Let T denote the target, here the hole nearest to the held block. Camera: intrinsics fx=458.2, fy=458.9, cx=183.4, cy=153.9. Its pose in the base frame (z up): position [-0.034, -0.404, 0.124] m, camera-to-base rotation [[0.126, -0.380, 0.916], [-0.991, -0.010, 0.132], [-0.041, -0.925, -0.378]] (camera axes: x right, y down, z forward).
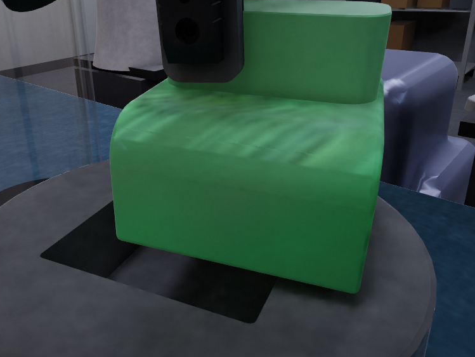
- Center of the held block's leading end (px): (252, 208)
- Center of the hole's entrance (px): (185, 229)
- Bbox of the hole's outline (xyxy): [37, 174, 314, 325]
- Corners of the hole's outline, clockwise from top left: (37, 256), (147, 174), (314, 205), (253, 325)
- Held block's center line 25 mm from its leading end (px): (257, 134)
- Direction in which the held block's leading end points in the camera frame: [0.02, 0.91, 0.42]
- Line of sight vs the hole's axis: 59 deg
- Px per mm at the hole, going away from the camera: 1.7
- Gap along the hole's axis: 5.8 mm
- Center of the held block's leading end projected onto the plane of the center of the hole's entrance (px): (252, 225)

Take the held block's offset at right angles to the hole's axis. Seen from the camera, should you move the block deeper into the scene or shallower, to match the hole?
Shallower

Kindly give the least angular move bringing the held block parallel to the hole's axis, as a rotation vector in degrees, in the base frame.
[-2, 3, 0]

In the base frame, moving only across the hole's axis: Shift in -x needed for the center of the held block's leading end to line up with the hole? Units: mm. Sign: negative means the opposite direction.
3.7

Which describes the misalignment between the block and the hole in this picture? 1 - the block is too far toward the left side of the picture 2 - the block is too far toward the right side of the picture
2

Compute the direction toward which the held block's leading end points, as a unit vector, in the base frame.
[0.05, 0.03, -1.00]

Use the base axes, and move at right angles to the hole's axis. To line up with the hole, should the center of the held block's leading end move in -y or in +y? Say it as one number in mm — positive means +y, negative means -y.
20.9

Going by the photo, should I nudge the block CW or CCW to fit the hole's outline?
Nudge it 6° CW.

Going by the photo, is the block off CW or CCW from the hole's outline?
It's off 6° CCW.

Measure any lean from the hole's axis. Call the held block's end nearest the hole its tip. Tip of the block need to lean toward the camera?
Yes

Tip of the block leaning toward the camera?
No

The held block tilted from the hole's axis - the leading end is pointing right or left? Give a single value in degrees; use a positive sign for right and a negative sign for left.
-2

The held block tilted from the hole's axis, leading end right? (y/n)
No

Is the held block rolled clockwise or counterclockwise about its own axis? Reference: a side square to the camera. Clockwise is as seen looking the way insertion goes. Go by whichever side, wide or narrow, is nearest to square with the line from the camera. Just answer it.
Clockwise

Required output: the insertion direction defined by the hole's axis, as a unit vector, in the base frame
[0.00, 0.00, -1.00]
